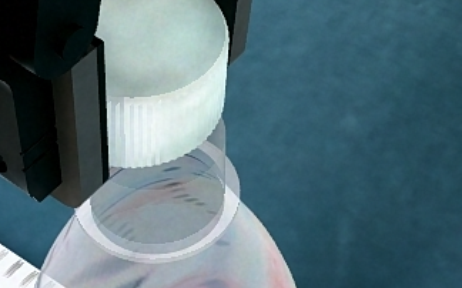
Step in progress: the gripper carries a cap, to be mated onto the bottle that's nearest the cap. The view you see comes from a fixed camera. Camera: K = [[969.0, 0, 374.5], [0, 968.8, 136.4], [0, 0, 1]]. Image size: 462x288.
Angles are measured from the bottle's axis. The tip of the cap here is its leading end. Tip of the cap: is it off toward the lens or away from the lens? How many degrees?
Away from the lens, 3°
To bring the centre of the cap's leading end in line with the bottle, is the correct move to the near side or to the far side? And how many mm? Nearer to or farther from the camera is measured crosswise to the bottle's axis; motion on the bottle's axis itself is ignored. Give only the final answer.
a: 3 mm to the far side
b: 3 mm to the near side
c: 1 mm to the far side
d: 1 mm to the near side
b
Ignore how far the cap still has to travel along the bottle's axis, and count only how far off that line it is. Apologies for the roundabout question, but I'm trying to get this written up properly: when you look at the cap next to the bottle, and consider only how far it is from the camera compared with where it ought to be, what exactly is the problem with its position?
It's too far from the camera
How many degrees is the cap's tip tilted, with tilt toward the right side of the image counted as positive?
-3°
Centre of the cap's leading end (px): (131, 95)
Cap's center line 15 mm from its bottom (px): (130, 36)
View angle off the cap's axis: 41 degrees
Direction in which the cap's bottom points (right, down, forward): [-0.19, 0.62, 0.76]
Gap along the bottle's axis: 24 mm
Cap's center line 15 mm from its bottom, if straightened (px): (125, 34)
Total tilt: 4 degrees
